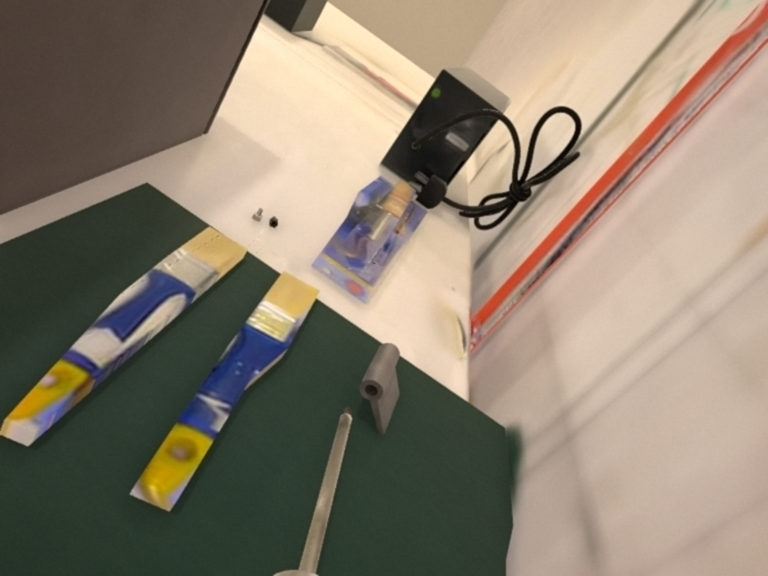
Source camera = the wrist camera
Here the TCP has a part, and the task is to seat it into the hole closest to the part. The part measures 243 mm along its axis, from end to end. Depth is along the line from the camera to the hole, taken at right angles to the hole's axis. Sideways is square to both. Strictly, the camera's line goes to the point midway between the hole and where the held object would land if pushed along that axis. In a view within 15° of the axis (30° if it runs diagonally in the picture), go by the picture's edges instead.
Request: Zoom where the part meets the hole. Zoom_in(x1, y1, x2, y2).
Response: zoom_in(300, 350, 400, 450)
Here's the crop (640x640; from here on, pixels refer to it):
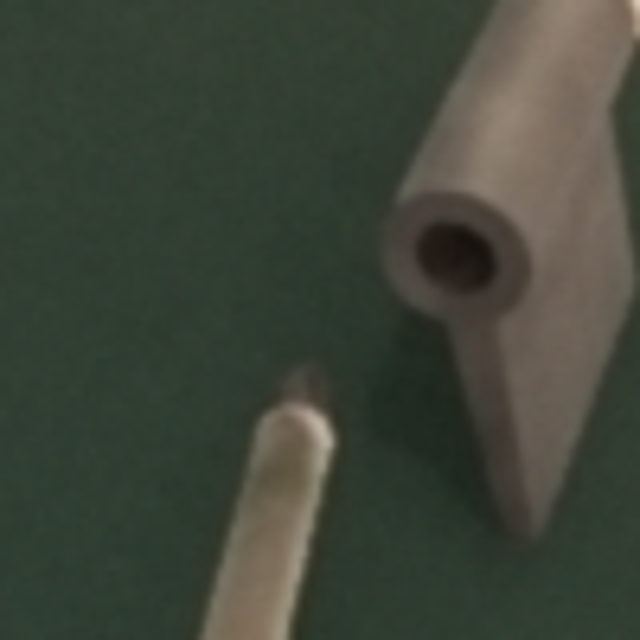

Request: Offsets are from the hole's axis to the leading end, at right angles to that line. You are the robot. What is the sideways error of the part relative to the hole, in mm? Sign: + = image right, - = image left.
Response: -6.9 mm

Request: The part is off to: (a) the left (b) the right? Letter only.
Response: a

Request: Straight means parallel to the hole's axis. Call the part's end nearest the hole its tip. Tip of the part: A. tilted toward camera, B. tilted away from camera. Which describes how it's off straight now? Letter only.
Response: B

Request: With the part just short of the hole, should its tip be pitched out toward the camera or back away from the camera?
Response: Out toward the camera

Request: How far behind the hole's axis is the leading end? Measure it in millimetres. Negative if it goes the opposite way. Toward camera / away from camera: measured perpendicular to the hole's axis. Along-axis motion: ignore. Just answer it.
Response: 4.1

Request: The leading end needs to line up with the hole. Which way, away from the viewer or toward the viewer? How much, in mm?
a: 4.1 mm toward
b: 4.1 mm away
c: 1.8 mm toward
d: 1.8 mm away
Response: a
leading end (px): (311, 371)
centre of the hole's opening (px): (455, 258)
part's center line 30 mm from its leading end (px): (261, 582)
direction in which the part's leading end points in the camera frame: [0.06, -0.33, 0.94]
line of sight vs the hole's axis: 37 deg
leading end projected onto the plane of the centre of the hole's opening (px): (370, 256)
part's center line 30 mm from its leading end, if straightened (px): (194, 598)
